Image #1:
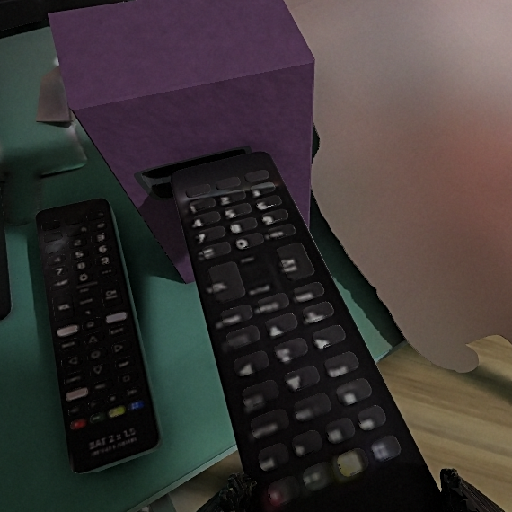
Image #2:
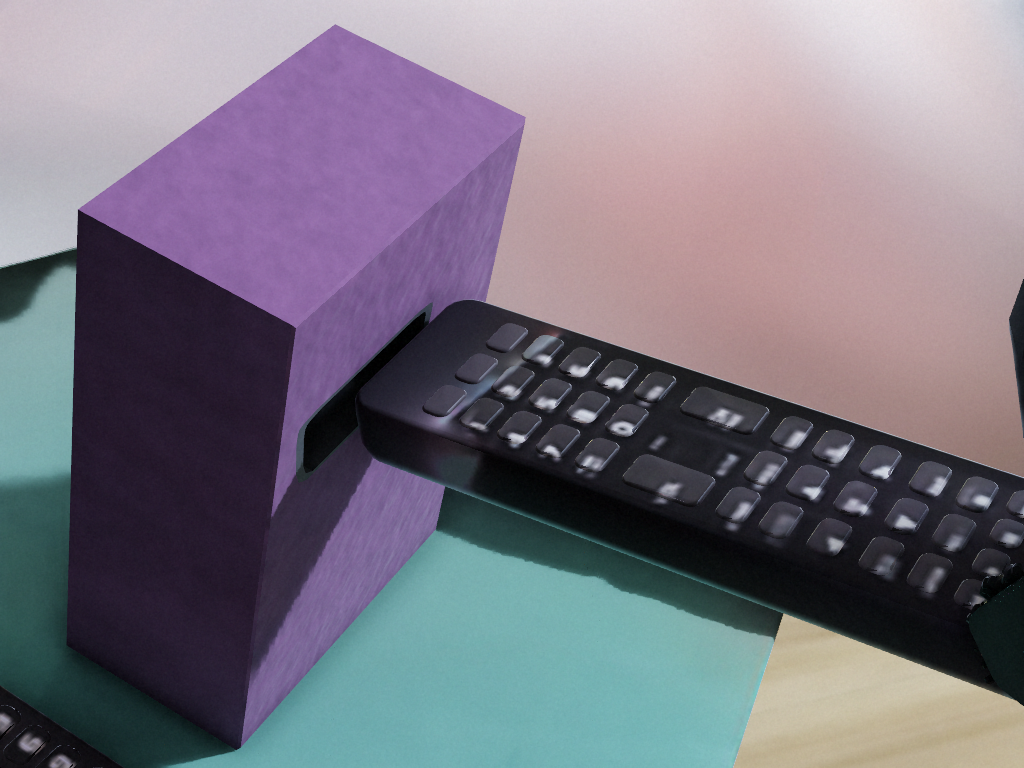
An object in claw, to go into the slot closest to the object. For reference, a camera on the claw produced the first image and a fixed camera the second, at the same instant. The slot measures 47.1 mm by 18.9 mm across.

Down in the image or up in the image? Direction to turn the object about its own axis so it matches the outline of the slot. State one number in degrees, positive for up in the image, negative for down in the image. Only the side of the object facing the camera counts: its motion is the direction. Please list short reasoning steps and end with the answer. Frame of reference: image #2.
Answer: Across its leading end, its midline runs from (403, 344) to (407, 402)
Matched to the slot, that would run from (403, 343) to (407, 402)
So it's rolled about 1° down in the image
Answer: 1
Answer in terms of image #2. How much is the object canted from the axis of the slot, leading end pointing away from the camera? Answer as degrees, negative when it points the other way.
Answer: 10
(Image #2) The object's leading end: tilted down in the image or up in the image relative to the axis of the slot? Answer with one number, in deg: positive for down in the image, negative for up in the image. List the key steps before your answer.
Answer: Leading end at (405, 373)
50 mm back along its center line: (606, 444)
If it were straight, that would be at (603, 479)
The difference has a component of 32.4 px up in the image
At about 4.76 px/mm, that's 32.4 / 4.76 = 6.8 mm
Its rear end leans asin(6.8 / 50) = 8° that way, so its leading end points down in the image
Answer: 8
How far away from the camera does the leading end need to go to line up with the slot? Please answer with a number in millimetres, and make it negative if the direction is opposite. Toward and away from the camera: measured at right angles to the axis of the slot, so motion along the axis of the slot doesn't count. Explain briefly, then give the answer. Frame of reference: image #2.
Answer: Image #2: leading end at (405, 373), slot at (363, 394)
Image #1: leading end at (223, 174), slot at (199, 175)
Let g be the gap along the axis, d the offset away from image #2's camera, and s the offset downward in image #2
s ≈ -8.3 mm
In image #2 it looks 5.8 mm out along the axis: 0.95 g + 0.32 d = 5.8
In image #1 it looks 10.7 mm across the axis (right is positive): 0.7 d - 0.72 s = 10.7
Solving: g = 3.8 mm, d = 6.7 mm
Answer: -6.7
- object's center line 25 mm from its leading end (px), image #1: (236, 208)
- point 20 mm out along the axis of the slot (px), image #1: (210, 208)
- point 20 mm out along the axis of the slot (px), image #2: (441, 437)
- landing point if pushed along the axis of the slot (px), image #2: (390, 365)
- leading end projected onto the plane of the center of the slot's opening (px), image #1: (221, 168)
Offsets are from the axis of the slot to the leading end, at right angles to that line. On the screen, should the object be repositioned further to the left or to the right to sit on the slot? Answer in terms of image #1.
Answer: It should be repositioned further to the left.
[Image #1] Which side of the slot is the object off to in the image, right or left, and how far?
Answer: Right, 10.7 mm
